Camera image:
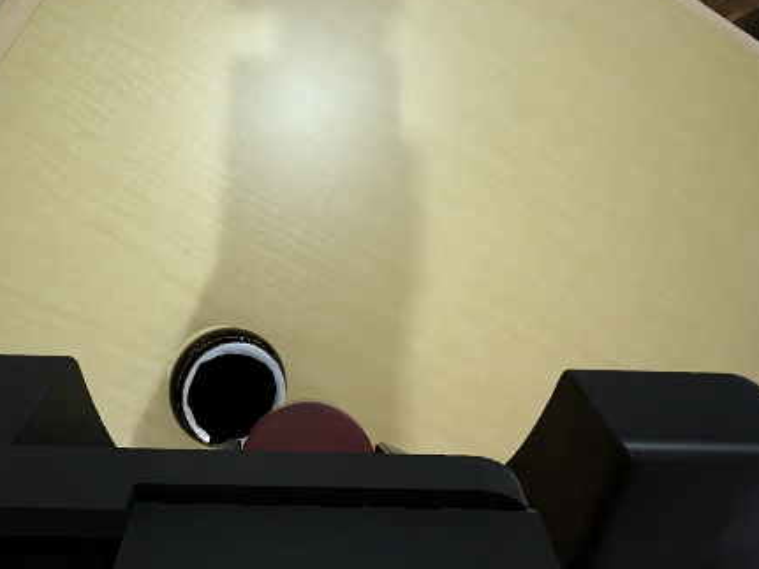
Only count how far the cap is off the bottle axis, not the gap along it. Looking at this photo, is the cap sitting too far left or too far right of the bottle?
It's sitting too far right.

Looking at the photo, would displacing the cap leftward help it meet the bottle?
Yes

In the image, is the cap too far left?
No

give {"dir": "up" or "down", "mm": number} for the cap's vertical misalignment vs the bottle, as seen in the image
{"dir": "down", "mm": 18.0}

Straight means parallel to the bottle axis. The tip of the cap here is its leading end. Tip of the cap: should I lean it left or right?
Left.
